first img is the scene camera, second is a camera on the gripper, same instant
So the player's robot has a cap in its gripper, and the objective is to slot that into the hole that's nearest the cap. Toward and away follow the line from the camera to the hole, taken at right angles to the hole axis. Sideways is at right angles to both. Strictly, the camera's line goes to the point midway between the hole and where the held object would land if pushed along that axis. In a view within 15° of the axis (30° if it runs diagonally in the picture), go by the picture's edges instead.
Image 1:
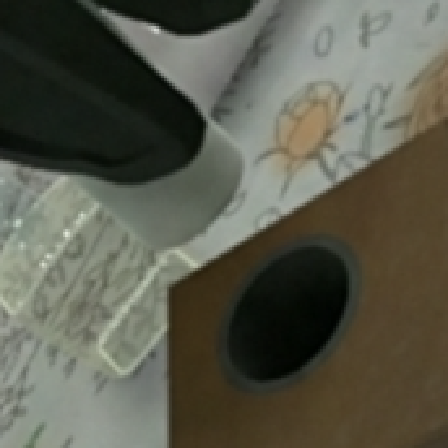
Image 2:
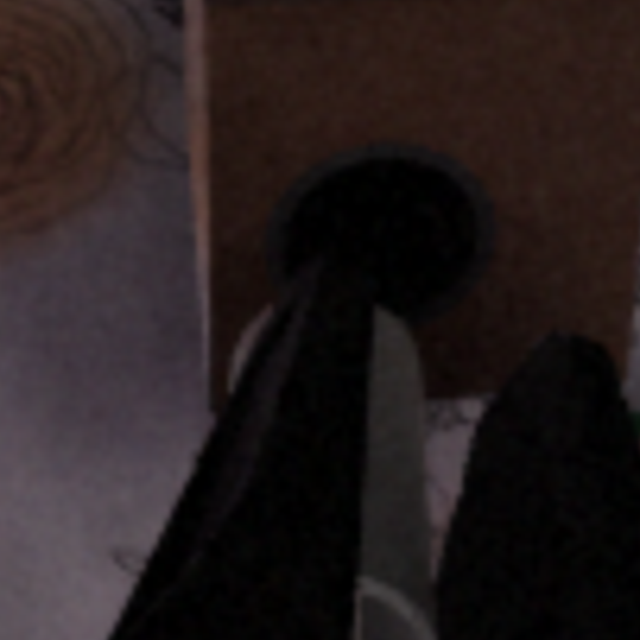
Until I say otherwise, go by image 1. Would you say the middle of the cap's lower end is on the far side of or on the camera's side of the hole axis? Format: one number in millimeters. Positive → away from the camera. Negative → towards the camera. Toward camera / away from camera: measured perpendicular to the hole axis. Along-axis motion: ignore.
+5.6

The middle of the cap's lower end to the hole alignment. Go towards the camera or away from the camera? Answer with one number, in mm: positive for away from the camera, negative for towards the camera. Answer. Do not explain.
-5.6

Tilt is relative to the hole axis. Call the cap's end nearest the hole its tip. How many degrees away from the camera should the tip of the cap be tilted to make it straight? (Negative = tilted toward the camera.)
5°

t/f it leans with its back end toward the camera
false
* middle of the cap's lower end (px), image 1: (195, 199)
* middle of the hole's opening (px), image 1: (286, 312)
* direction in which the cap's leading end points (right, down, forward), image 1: [0.67, 0.59, 0.45]
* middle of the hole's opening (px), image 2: (380, 241)
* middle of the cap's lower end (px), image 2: (325, 363)
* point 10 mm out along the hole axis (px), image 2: (396, 313)
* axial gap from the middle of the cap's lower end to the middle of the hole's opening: 15.8 mm
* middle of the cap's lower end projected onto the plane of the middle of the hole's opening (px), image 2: (306, 245)
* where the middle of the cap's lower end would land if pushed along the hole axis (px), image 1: (283, 269)

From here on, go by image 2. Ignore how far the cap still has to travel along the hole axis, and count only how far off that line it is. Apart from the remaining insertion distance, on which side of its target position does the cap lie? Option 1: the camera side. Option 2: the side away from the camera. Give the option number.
1

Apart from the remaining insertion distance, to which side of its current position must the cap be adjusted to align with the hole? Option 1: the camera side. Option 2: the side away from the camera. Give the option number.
2
